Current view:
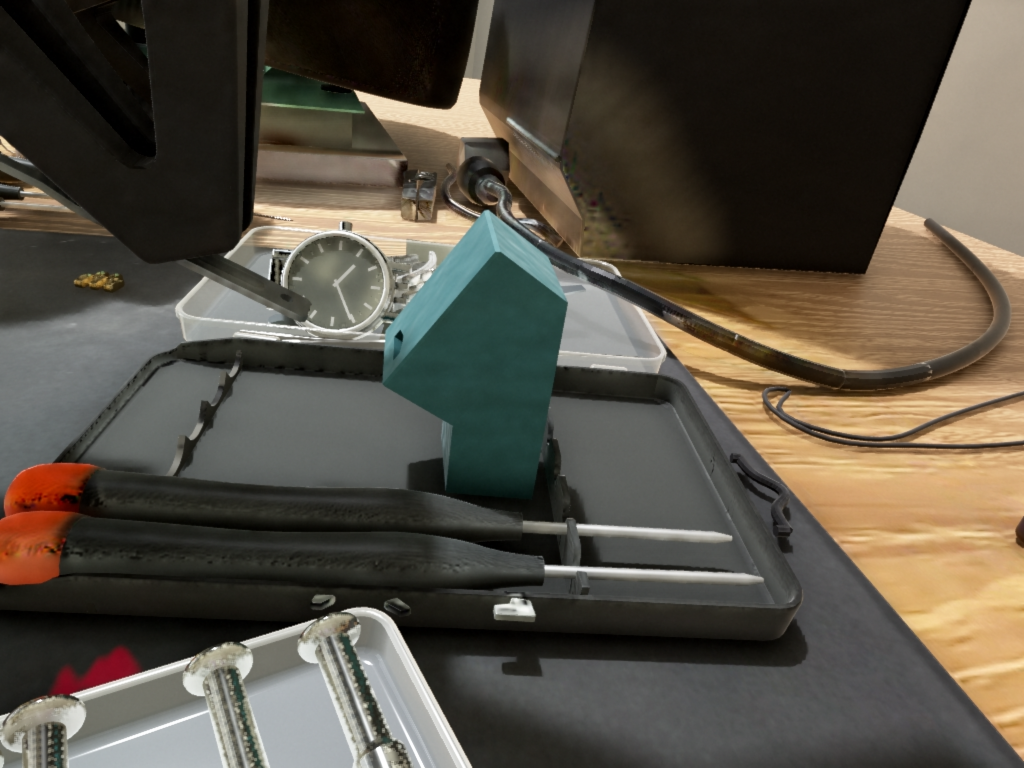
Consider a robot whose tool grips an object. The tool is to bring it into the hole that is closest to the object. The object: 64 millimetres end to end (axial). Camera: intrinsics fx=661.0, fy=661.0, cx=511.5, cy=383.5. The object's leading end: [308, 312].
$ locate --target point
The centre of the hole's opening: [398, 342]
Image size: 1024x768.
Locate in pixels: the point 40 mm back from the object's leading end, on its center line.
[52, 186]

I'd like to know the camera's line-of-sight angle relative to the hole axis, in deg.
74°

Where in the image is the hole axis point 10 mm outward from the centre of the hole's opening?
[349, 311]

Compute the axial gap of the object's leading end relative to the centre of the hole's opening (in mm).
15 mm

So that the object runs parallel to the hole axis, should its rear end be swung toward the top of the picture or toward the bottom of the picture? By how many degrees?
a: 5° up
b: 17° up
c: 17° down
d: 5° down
a

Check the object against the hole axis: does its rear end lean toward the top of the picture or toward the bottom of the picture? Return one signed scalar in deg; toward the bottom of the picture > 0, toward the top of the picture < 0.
5

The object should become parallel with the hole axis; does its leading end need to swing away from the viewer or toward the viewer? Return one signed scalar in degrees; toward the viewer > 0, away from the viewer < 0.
-3

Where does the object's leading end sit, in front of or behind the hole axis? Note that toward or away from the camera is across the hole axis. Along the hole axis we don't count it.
behind

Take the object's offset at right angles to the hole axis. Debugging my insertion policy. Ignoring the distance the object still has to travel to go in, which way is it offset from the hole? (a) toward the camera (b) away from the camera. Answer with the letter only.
b
